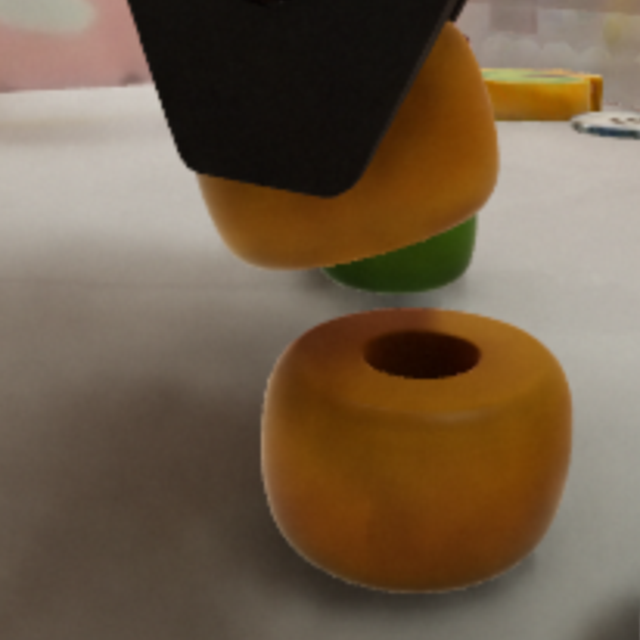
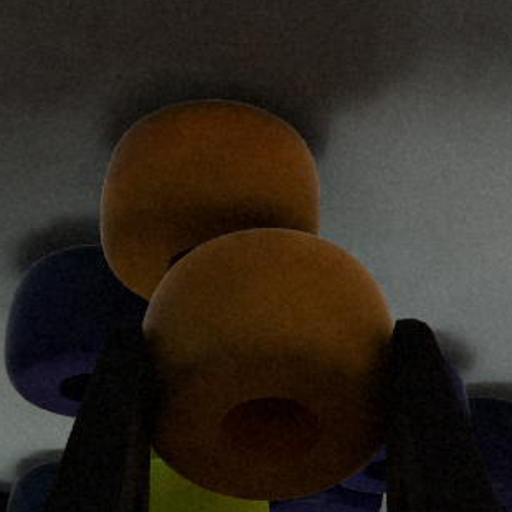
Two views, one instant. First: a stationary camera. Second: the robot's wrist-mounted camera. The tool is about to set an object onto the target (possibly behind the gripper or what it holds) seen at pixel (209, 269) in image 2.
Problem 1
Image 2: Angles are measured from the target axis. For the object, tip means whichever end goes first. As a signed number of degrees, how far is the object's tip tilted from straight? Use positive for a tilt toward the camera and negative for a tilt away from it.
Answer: -17°
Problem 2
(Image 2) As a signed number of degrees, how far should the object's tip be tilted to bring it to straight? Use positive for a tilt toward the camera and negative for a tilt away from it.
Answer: +17°
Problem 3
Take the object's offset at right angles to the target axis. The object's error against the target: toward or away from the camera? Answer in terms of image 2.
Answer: Toward
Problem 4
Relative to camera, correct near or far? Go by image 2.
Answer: Far
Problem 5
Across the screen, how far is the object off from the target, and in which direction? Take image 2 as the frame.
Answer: 7 mm to the right
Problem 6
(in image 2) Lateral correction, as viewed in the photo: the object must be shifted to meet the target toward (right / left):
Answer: Left
